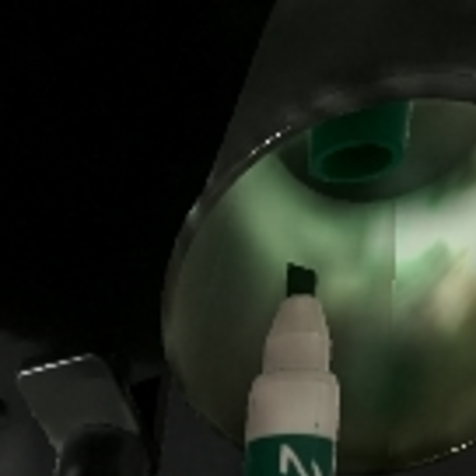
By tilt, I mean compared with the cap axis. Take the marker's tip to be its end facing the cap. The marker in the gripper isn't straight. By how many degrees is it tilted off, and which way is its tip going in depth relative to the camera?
6°, tip away from the camera

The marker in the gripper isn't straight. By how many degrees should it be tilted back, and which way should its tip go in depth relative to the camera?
6°, tip toward the camera

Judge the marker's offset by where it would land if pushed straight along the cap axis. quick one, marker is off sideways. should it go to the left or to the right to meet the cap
to the right
